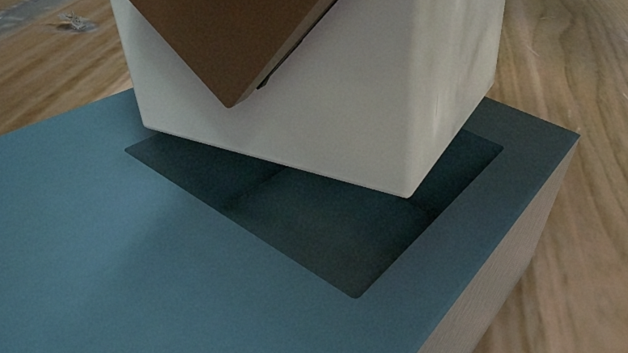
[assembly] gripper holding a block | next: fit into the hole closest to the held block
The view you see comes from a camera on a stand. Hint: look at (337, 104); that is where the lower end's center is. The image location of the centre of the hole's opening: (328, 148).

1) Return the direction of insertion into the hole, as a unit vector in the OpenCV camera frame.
[-0.11, 0.79, 0.61]
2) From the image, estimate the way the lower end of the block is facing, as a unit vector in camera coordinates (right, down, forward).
[-0.03, 0.84, 0.54]
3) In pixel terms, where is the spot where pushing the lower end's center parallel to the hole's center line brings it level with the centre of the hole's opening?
(335, 136)
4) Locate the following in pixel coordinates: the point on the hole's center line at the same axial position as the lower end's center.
(329, 115)
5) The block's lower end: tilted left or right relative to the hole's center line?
right
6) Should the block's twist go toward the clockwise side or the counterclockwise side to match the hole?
clockwise
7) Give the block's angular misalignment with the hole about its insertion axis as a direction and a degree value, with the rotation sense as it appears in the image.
anticlockwise 10 deg
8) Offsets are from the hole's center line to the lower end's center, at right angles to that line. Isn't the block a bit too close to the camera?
No
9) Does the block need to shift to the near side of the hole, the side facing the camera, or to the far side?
near
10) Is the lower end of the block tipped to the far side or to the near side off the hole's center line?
near side
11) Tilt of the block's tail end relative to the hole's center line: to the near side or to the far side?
far side
